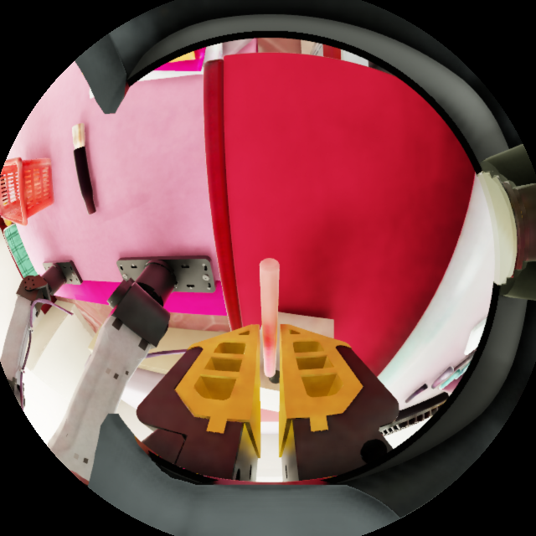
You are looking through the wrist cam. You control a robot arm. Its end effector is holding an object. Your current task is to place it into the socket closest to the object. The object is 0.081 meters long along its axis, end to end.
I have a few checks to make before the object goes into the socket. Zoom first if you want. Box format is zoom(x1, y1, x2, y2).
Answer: zoom(230, 320, 330, 420)
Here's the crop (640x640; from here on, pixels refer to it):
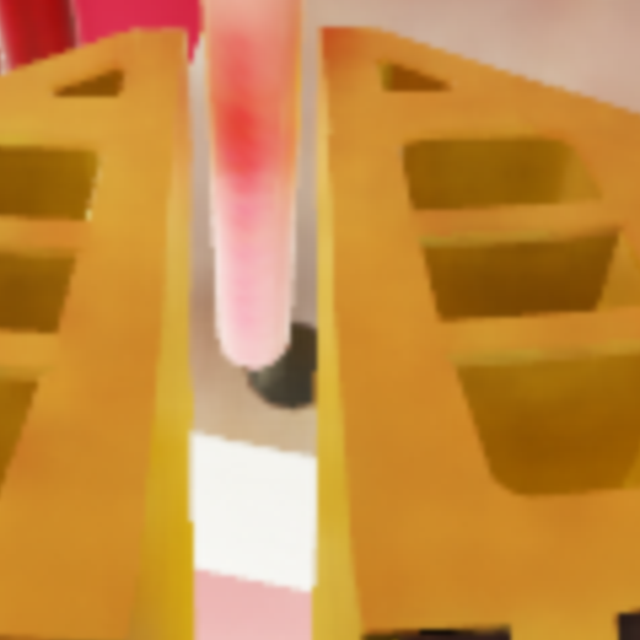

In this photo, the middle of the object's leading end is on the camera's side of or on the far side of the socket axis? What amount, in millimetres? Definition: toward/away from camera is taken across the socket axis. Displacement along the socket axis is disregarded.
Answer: Far side, 0.6 mm

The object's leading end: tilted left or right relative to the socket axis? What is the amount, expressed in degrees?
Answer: 0°

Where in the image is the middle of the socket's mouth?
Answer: (290, 365)

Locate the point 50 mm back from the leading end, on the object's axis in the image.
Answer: (252, 17)

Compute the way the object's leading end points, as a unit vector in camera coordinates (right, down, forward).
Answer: [0.01, 0.84, 0.54]

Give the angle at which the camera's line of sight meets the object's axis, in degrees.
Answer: 27°

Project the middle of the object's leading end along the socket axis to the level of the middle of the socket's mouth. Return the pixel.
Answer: (254, 359)

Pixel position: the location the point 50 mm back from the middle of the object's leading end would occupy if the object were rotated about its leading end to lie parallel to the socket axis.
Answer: (256, 28)

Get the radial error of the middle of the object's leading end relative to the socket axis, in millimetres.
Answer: 3.8 mm
